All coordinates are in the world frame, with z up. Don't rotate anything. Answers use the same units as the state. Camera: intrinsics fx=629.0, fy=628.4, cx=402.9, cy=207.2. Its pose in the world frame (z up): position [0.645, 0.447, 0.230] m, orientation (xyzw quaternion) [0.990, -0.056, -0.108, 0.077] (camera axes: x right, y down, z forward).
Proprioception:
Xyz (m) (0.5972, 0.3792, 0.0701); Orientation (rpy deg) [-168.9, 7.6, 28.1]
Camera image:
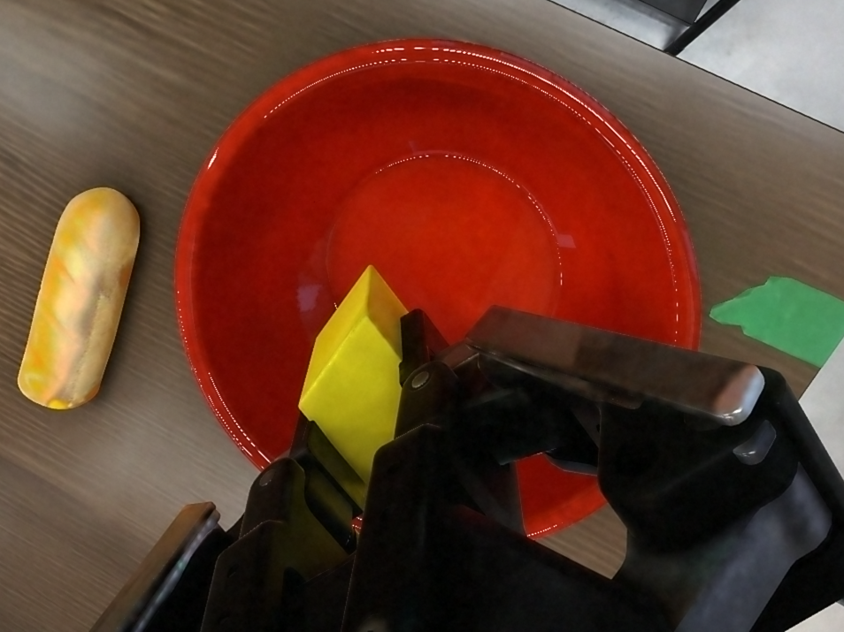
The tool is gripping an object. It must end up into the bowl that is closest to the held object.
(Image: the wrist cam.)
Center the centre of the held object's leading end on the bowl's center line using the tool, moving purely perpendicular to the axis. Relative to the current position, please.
(0.0088, 0.0085, 0.0000)
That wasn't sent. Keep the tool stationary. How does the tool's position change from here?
(0.0000, 0.0000, 0.0000)
